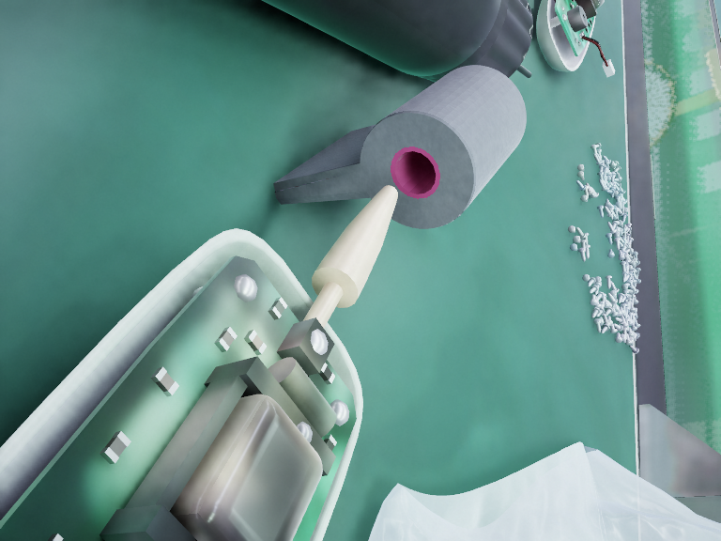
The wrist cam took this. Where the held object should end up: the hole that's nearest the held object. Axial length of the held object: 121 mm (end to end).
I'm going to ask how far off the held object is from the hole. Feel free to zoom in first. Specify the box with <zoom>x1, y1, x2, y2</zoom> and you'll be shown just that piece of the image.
<zoom>290, 110, 460, 280</zoom>
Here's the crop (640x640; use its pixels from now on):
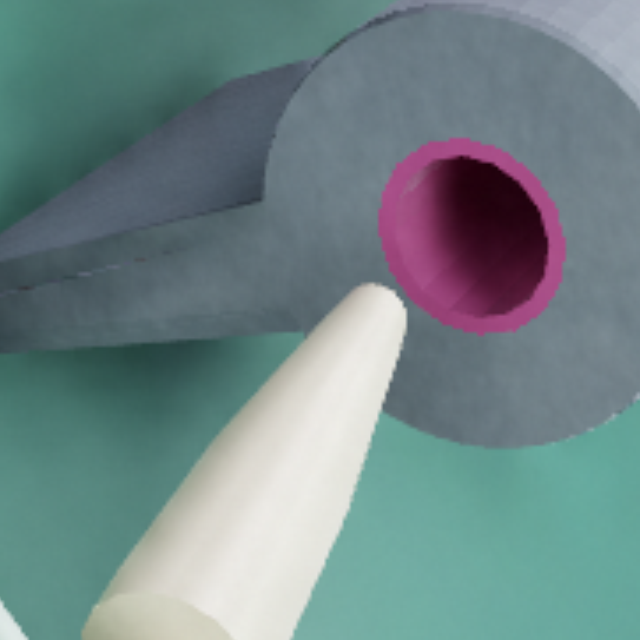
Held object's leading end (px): (376, 312)
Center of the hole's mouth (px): (470, 237)
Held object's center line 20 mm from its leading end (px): (212, 594)
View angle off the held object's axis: 35 degrees
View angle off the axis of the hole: 30 degrees
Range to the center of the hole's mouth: 11.9 cm
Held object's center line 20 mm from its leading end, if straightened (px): (153, 517)
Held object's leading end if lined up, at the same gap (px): (386, 316)
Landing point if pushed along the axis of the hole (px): (461, 234)
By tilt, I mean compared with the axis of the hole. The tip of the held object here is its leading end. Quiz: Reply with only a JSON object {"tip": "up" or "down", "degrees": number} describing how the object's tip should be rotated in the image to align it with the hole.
{"tip": "down", "degrees": 8}
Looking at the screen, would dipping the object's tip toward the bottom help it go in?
Yes
